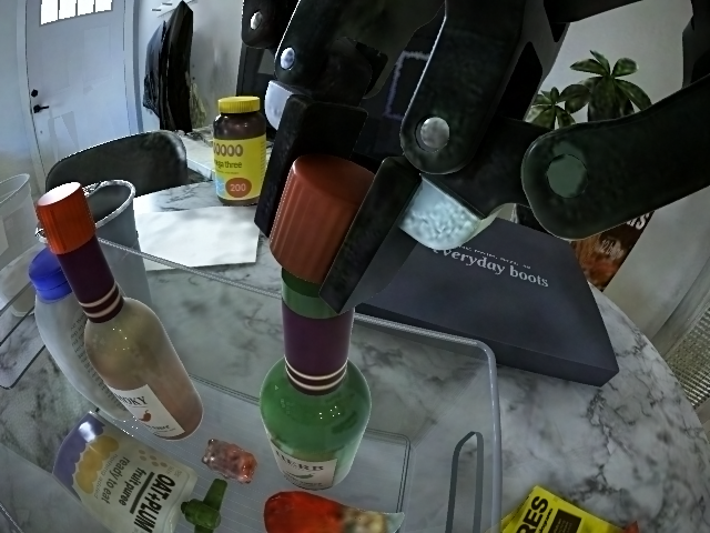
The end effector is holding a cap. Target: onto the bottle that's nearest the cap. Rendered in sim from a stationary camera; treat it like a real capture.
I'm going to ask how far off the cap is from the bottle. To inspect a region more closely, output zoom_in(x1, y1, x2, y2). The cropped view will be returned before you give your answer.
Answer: zoom_in(240, 140, 430, 330)
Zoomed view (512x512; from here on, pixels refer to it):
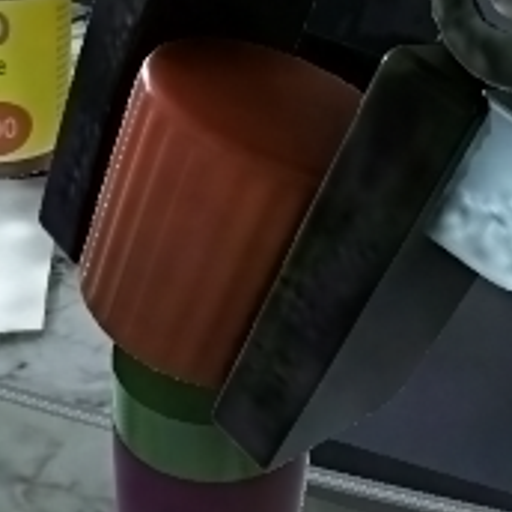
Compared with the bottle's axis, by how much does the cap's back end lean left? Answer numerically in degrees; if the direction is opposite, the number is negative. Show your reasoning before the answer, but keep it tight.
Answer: Leading end at (200, 298)
20 mm back along its center line: (277, 118)
If it were straight, that would be at (211, 100)
The difference has a component of 67.2 px right
At about 12.17 px/mm, that's 67.2 / 12.17 = 5.5 mm
Its back end leans asin(5.5 / 20) = 16° that way, so its leading end points left
So: -16
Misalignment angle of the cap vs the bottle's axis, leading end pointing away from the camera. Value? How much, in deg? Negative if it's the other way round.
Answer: 3
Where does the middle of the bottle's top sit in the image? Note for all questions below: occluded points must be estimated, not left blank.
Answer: (214, 353)
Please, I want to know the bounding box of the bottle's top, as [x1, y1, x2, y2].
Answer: [111, 293, 317, 425]
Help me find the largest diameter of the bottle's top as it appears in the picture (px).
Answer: 206
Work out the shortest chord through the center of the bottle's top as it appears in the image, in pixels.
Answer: 132
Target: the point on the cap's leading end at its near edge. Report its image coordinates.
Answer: (193, 387)
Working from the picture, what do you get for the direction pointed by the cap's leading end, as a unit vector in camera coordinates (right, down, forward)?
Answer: [-0.38, 0.71, 0.59]
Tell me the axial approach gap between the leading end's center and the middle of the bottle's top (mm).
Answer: 6.4
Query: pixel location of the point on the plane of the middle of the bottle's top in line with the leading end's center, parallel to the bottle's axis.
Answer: (198, 351)
